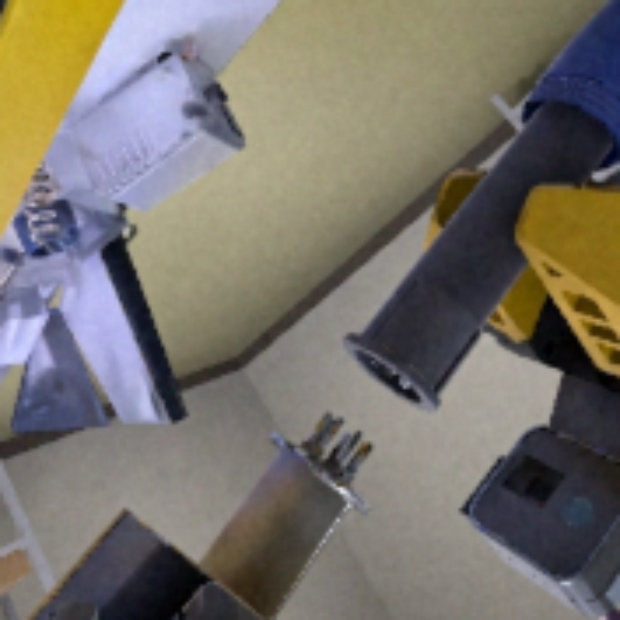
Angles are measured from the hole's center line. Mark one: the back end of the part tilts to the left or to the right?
right
